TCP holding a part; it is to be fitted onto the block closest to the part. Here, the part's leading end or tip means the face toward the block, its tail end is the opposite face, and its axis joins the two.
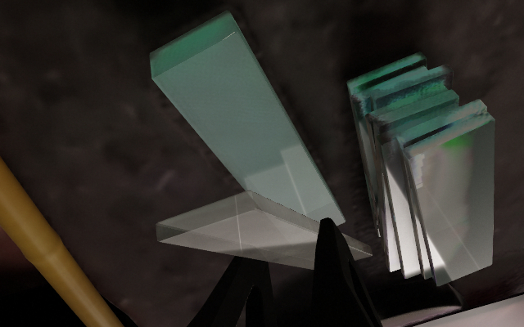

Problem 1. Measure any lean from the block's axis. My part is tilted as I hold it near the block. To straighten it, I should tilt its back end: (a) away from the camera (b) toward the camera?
b
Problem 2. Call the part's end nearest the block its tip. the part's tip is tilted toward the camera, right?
yes
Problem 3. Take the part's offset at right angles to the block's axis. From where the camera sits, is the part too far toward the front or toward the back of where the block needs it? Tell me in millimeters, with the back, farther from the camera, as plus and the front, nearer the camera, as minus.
+3.6 mm
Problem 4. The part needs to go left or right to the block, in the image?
Right
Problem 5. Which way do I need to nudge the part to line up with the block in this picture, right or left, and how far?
Right, 1.0 mm
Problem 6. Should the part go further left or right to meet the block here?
right
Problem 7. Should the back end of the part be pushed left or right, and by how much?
Right, 7°
